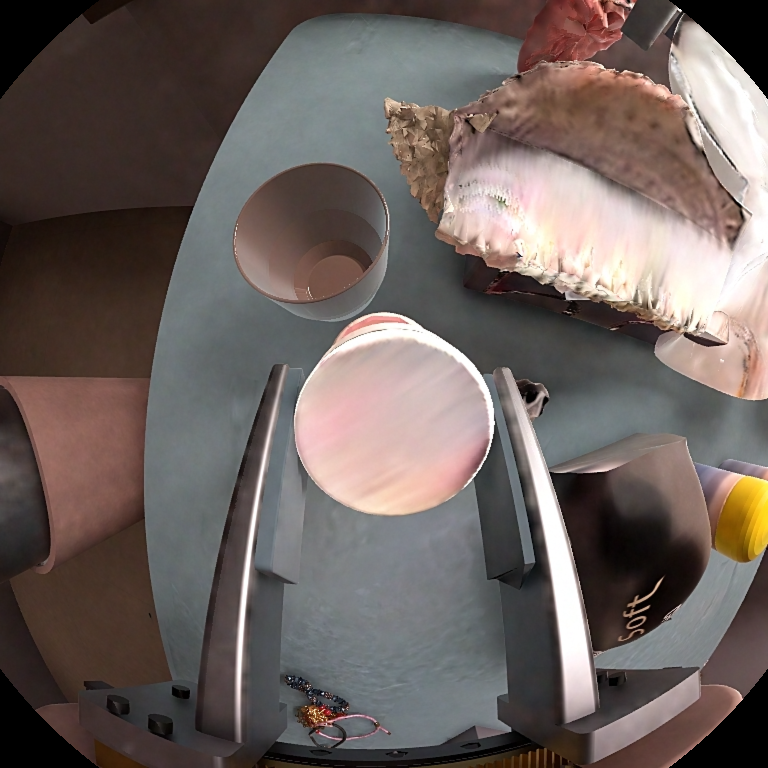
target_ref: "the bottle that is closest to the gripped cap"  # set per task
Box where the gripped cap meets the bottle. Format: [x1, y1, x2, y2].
[230, 300, 500, 570]
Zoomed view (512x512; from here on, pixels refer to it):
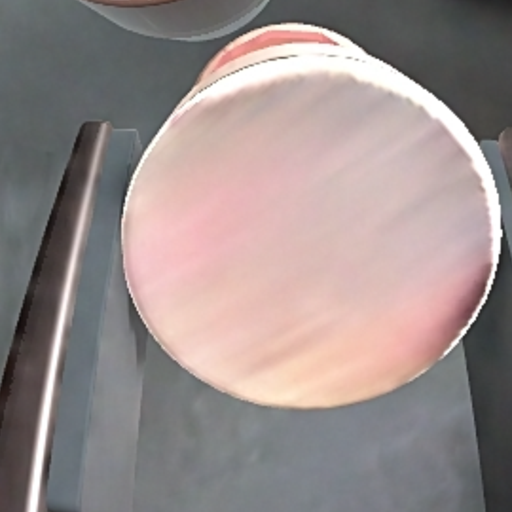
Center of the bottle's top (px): [290, 124]
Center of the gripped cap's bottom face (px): [304, 198]
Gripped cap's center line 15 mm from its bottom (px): [312, 244]
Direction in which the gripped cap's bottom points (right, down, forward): [-0.04, -0.27, 0.96]
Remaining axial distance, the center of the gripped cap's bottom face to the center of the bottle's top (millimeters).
Unclear from nearly end-on: probably 25 to 37 mm. A side view would help.
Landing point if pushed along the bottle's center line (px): [303, 187]
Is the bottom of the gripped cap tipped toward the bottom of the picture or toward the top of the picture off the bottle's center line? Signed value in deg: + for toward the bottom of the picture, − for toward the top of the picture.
-16
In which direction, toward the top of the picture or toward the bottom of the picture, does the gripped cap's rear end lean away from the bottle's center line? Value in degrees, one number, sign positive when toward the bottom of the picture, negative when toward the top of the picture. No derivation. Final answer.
16
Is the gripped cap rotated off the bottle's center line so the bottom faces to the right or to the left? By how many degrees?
Left, 3°
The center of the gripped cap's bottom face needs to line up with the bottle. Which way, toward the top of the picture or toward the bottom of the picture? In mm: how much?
Up, 11.2 mm
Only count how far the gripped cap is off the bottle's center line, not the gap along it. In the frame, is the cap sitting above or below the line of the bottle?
Below
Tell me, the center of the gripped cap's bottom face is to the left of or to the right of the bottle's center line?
Right
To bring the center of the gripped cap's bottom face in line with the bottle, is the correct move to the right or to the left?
Left
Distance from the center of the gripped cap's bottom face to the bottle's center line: 11.4 mm
